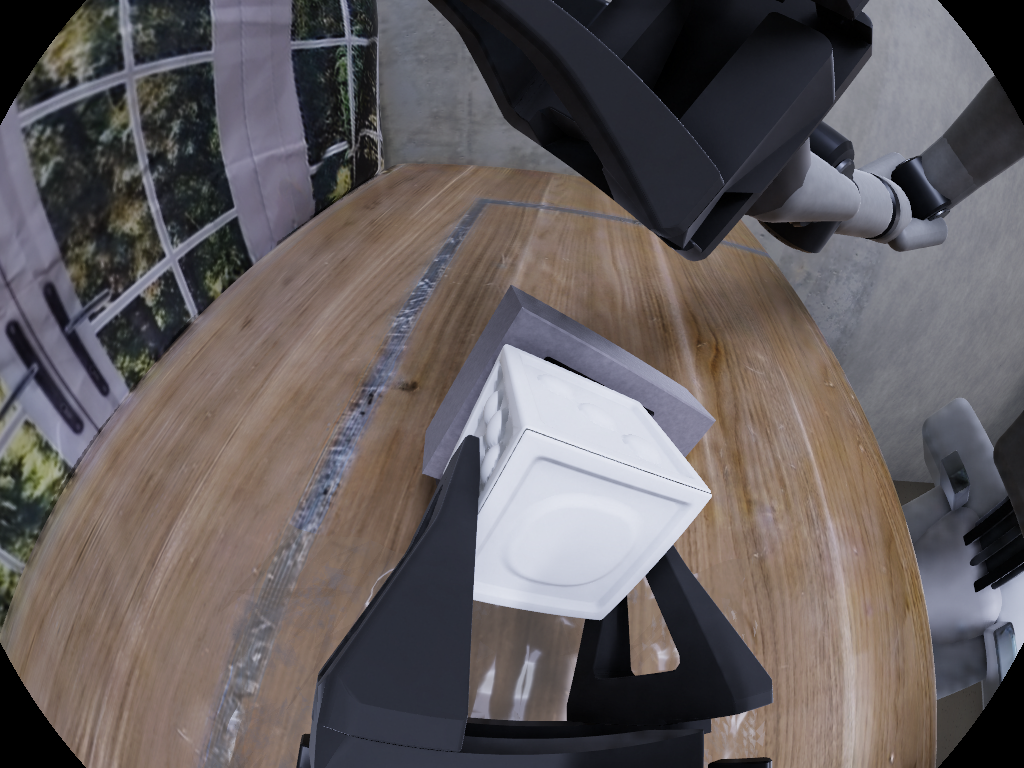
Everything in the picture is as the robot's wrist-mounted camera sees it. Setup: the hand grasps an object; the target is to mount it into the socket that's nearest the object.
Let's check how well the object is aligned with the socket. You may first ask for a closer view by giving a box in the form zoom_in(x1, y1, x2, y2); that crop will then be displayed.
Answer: zoom_in(270, 300, 730, 760)
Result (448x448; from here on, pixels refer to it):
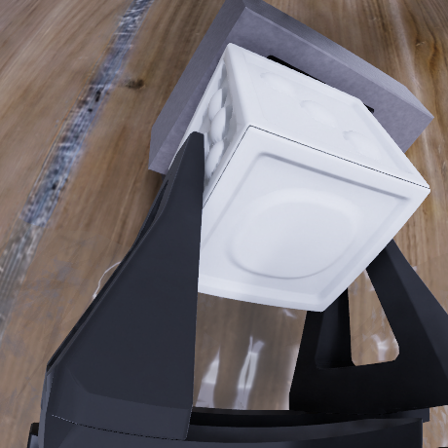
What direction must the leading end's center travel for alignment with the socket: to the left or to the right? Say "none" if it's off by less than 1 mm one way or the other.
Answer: Right
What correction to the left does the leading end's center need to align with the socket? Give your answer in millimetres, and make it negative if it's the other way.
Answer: -8.3
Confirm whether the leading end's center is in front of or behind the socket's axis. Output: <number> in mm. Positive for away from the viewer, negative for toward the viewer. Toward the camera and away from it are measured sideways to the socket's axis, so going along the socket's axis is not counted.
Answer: -13.1
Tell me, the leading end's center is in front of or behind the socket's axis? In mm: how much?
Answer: In front, 13.1 mm
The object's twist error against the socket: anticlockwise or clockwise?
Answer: The twist error is anticlockwise.
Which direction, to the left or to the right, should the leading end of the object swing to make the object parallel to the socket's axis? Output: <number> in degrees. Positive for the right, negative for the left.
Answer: 0
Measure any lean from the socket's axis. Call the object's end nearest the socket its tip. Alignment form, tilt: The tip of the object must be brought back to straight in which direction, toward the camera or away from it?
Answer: The tip must be brought back 6° toward the camera.
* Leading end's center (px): x=263, y=135
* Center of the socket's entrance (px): x=287, y=137
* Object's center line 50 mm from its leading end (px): x=293, y=236
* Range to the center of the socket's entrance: 15.4 cm
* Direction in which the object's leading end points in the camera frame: [-0.09, -0.40, 0.91]
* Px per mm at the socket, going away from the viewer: 1.9
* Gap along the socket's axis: 9.8 mm
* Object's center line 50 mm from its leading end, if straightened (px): x=298, y=246
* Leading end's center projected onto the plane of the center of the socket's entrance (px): x=258, y=119
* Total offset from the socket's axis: 15.5 mm
